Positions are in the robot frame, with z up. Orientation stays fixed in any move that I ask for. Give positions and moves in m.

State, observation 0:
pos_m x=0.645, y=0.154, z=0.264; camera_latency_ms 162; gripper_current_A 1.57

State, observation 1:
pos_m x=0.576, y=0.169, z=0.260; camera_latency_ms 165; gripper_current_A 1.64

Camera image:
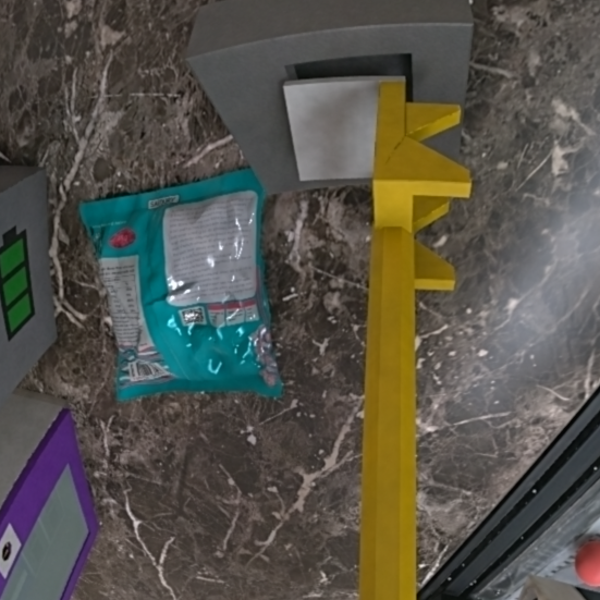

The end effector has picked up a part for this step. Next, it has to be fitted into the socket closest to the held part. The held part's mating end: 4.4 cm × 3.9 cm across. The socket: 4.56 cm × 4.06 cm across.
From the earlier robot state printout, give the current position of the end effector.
x=0.576, y=0.169, z=0.260
